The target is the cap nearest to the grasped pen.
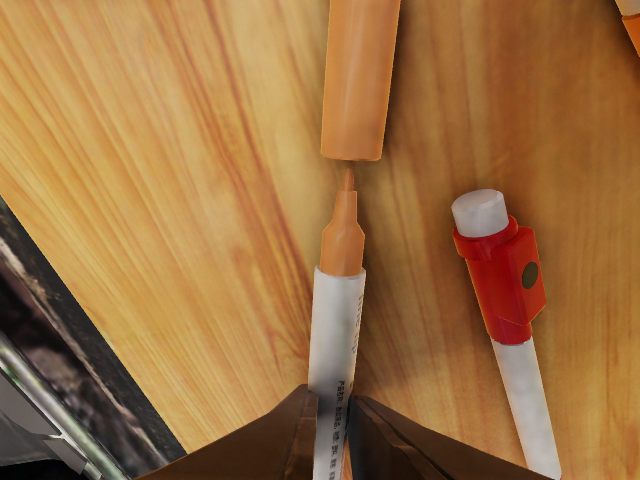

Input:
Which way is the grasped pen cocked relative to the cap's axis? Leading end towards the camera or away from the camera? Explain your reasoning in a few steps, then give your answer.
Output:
Leading end at [349, 168]
50 mm back along its center line: [332, 356]
If it were straight, that would be at [332, 342]
The difference has a component of 13.8 px towards the camera
At about 2.62 px/mm, that's 13.8 / 2.62 = 5.3 mm
Its rear end leans asin(5.3 / 50) = 6° that way, so its leading end points away from the camera
=> away

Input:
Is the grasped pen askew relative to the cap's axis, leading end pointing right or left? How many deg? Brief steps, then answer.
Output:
Leading end at [349, 168]
50 mm back along its center line: [332, 356]
If it were straight, that would be at [332, 342]
The difference has a component of 1.1 px right
At about 3.53 px/mm, that's 1.1 / 3.53 = 0.3 mm
Its rear end leans asin(0.3 / 50) = 0° that way
=> 0°
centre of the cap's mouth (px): [350, 157]
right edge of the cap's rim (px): [376, 159]
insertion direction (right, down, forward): [0.06, -0.93, -0.37]
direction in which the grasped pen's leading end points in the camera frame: [0.06, -0.96, -0.27]
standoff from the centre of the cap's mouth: 2.4 mm
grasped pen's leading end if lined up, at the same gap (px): [349, 169]
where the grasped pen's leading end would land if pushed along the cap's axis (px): [350, 157]
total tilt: 6°
